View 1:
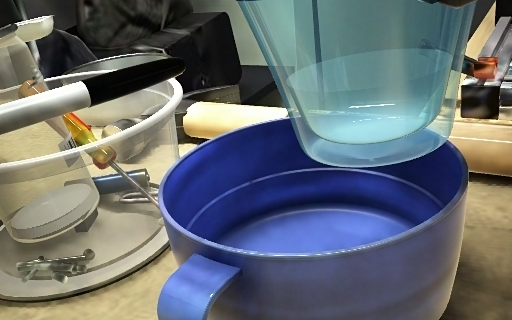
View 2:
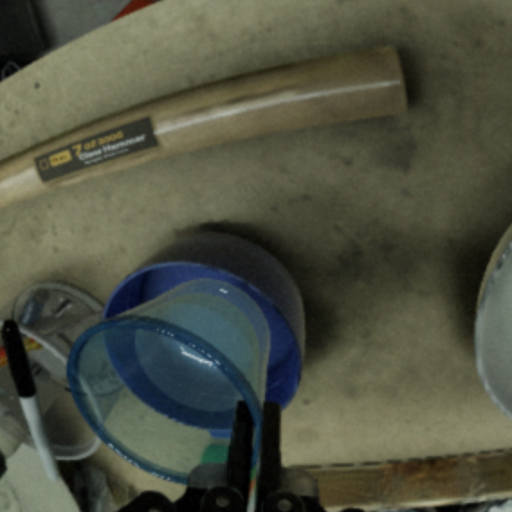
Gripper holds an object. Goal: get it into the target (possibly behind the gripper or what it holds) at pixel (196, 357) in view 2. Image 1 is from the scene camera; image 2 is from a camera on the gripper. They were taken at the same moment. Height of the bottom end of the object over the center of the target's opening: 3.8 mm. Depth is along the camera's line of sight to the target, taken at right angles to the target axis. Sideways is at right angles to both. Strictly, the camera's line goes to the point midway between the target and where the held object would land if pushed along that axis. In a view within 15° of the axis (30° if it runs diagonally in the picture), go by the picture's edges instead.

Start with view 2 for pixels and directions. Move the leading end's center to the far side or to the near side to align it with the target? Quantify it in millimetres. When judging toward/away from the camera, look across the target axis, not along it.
Far side, 26.2 mm

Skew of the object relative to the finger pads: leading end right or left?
Right

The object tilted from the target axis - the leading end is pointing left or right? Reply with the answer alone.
Right

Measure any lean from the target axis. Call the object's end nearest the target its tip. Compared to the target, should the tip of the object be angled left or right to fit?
Left.

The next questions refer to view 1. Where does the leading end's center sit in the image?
(374, 141)

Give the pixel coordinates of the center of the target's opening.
(307, 167)

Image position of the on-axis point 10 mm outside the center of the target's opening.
(304, 141)

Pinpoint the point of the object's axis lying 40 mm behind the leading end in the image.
(361, 30)

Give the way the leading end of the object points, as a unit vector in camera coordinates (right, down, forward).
[0.18, 0.92, 0.34]

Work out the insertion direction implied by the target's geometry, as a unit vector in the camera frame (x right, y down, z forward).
[0.13, 0.90, 0.42]

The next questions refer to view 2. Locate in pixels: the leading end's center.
(216, 327)

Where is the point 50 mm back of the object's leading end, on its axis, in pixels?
(169, 395)

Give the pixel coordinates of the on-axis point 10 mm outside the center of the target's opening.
(189, 370)

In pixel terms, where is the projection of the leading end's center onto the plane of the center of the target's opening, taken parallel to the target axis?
(218, 322)

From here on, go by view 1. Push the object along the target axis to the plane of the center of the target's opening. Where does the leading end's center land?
(375, 151)
